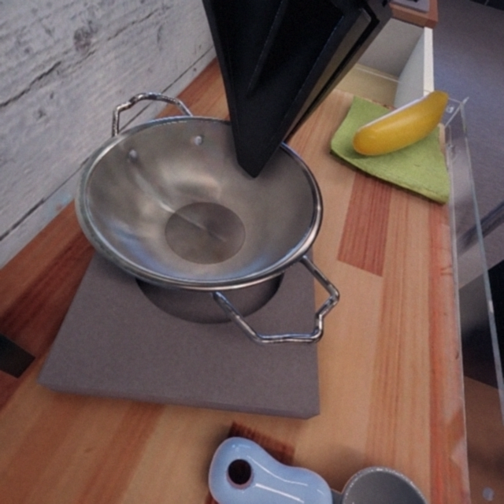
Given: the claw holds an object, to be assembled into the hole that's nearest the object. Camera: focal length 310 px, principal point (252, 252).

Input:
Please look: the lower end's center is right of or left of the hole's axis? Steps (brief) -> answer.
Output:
Lower end at (205, 231), hole at (211, 251)
Gap along the axis ≈ 14.7 mm
Pushed straight in, it lands at (204, 249)
Its miss has a component of 7.4 px left
Scale that way ≈ 1.94 px/mm
Offset = 7.4 / 1.94 = 3.8 mm
So: left

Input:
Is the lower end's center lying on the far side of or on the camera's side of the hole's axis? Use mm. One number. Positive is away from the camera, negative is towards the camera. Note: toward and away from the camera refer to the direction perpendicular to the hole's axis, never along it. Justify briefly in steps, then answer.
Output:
Lower end at (205, 231), hole at (211, 251)
Gap along the axis ≈ 14.7 mm
Pushed straight in, it lands at (204, 249)
Its miss has a component of 1.5 px away from the camera
Scale that way ≈ 1.58 px/mm
Offset = 1.5 / 1.58 = 0.9 mm
So: 0.9

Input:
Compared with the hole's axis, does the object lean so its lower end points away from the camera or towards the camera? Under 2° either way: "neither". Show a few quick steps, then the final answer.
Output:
If it were straight, the object would be seen about 38° from end-on
It's seen about 39° from end-on
Its rear end leans 39 - 38 = 1° away from the camera, so its lower end points towards the camera
So: neither
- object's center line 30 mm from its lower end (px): (207, 185)
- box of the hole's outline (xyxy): [130, 195, 286, 323]
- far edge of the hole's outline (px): (215, 196)
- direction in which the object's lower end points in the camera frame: [-0.15, 0.58, 0.80]
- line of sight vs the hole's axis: 35°
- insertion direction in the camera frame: [-0.16, 0.56, 0.81]
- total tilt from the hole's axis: 1°
